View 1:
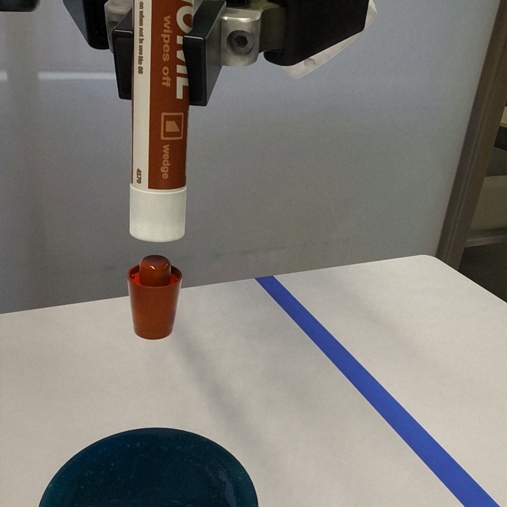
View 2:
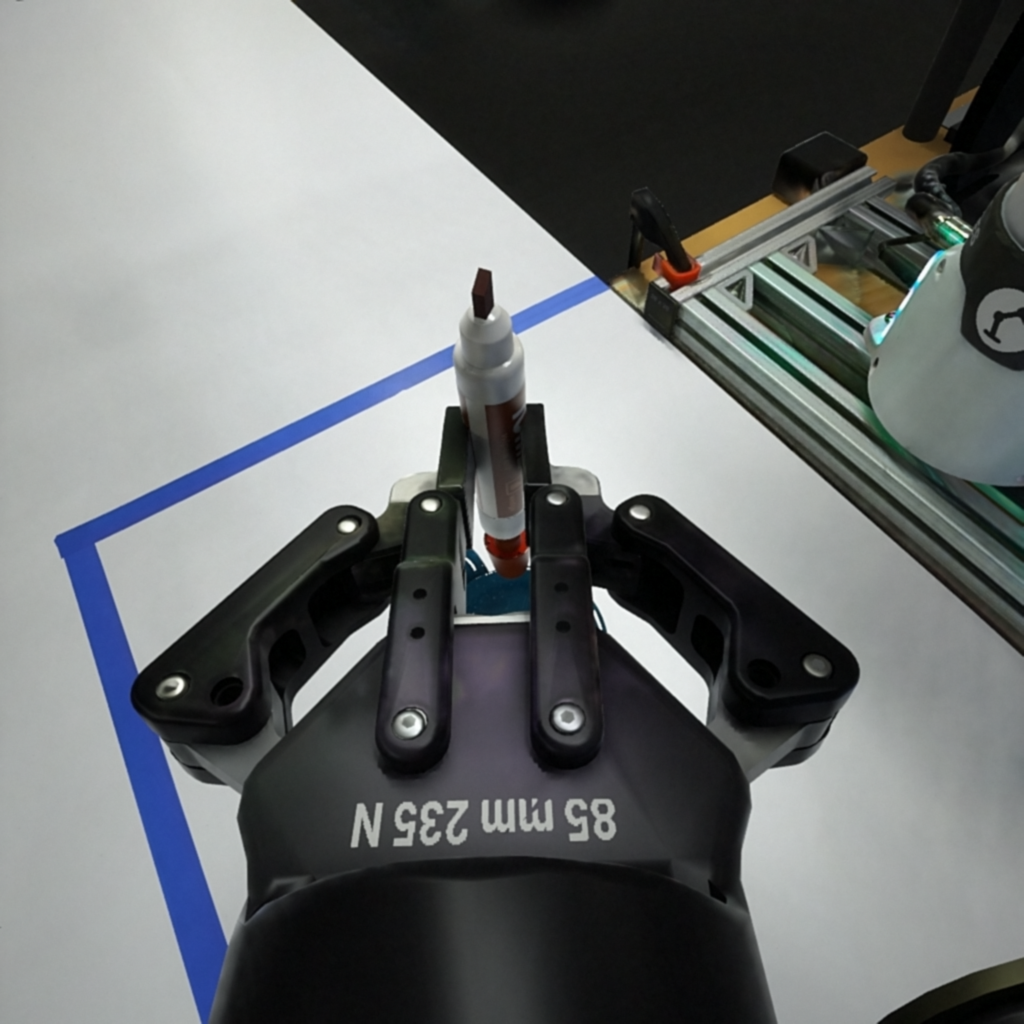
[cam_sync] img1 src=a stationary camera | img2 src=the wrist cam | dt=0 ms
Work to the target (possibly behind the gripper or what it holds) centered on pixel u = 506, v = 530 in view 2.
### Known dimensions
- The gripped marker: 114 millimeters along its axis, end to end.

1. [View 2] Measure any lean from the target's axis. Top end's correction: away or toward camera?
away
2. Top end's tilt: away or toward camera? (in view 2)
toward
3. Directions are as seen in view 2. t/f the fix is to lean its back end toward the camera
false
